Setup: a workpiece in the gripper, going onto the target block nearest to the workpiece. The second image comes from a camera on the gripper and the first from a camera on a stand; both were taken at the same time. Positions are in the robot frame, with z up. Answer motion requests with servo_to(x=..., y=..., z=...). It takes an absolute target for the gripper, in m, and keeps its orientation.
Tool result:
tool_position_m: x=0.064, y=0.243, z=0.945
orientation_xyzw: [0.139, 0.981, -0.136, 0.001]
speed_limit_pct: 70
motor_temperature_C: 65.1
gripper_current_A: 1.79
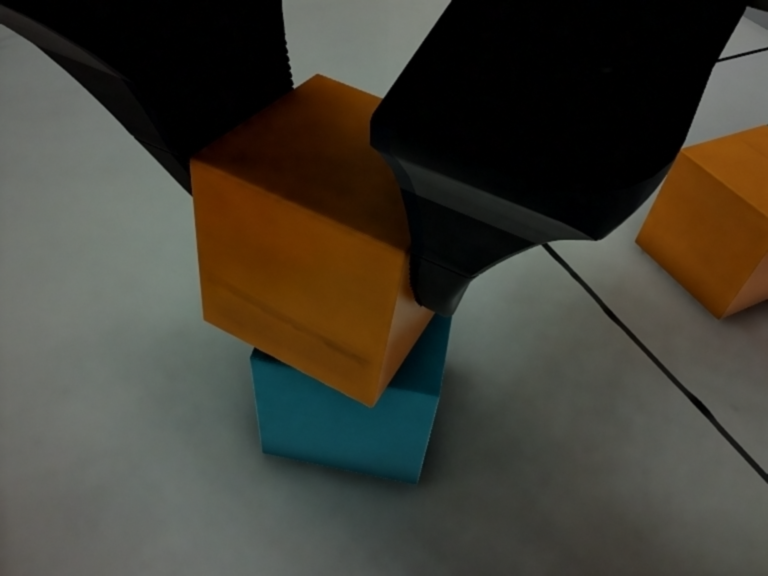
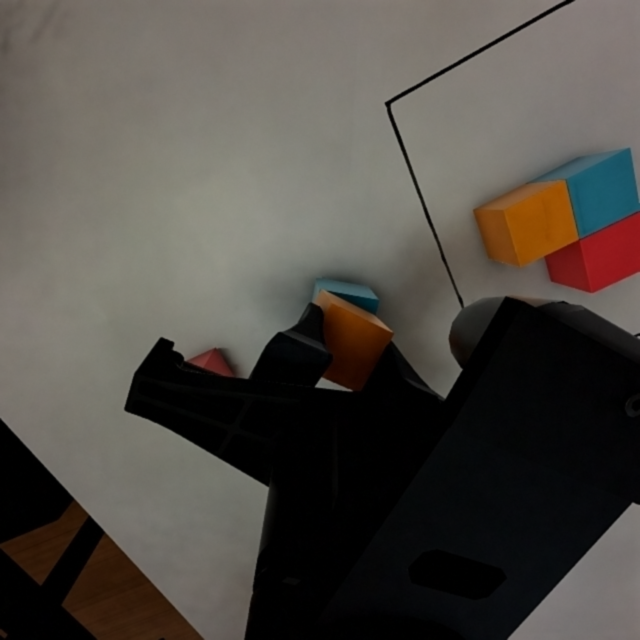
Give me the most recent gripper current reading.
1.79 A
